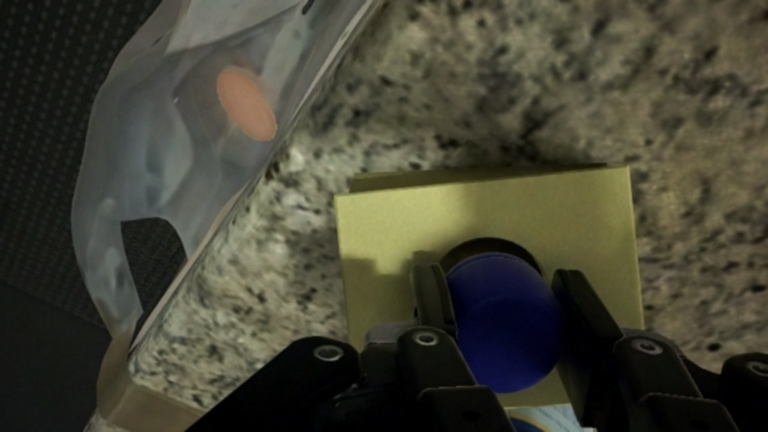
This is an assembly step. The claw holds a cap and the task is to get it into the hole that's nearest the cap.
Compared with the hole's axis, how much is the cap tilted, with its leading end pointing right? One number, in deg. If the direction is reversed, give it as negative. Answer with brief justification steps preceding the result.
Leading end at (489, 301)
20 mm back along its center line: (503, 338)
If it were straight, that would be at (493, 313)
The difference has a component of 10.8 px right
At about 4.24 px/mm, that's 10.8 / 4.24 = 2.5 mm
Its rear end leans asin(2.5 / 20) = 7° that way, so its leading end points left
Answer: -7

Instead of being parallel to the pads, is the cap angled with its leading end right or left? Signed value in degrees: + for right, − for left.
-1

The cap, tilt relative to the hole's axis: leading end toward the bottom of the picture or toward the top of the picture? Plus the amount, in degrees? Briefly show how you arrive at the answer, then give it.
Leading end at (489, 301)
20 mm back along its center line: (503, 338)
If it were straight, that would be at (493, 313)
The difference has a component of 24.7 px toward the bottom of the picture
At about 4.17 px/mm, that's 24.7 / 4.17 = 5.9 mm
Its rear end leans asin(5.9 / 20) = 17° that way, so its leading end points toward the top of the picture
Answer: Up, 17 deg
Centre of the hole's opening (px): (488, 299)
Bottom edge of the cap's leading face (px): (485, 350)
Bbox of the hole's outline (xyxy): [426, 237, 552, 361]
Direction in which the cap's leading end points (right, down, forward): [-0.02, -0.31, 0.95]
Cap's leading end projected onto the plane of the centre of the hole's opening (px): (488, 298)
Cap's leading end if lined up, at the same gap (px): (489, 302)
